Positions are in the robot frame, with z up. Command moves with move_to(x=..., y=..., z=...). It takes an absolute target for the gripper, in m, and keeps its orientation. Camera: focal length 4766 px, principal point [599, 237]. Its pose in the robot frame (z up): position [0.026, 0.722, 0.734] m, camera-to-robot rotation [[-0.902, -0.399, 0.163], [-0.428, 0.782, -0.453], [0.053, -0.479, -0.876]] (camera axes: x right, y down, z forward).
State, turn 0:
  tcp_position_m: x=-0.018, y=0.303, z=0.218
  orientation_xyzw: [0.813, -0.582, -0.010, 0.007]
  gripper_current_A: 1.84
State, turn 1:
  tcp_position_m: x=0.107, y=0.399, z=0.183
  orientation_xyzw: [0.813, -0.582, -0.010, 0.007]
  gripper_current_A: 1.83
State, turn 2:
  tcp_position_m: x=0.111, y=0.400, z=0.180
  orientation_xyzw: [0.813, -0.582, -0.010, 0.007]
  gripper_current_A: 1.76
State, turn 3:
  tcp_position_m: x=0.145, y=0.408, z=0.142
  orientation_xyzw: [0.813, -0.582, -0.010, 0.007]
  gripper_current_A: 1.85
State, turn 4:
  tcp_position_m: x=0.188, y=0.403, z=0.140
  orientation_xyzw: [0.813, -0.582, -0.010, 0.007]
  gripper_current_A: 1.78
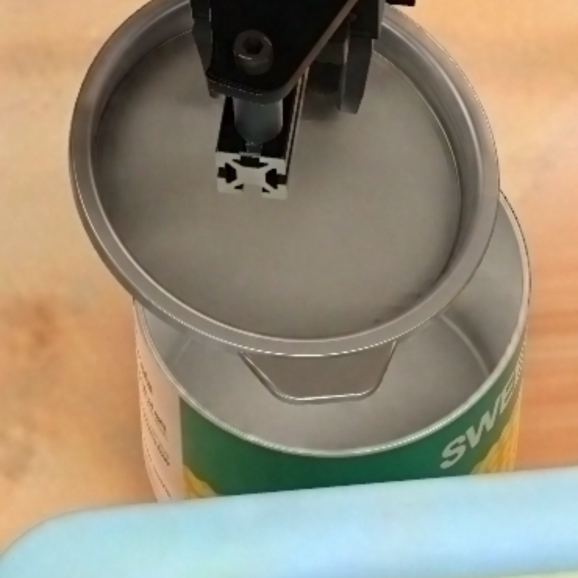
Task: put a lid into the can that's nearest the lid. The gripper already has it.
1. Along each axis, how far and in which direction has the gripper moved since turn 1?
x=0.081, y=0.004, z=-0.043
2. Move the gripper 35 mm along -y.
move_to(x=0.188, y=0.368, z=0.140)
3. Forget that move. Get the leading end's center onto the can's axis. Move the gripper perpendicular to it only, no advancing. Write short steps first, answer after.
Now at x=0.188, y=0.403, z=0.140
Move by x=-0.004, y=-0.009, z=0.000
x: 0.188 - 0.004 = 0.184
y: 0.403 - 0.009 = 0.394
z: 0.140 + 0.000 = 0.140
=> move_to(x=0.184, y=0.394, z=0.140)
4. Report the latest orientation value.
[0.813, -0.582, -0.010, 0.007]
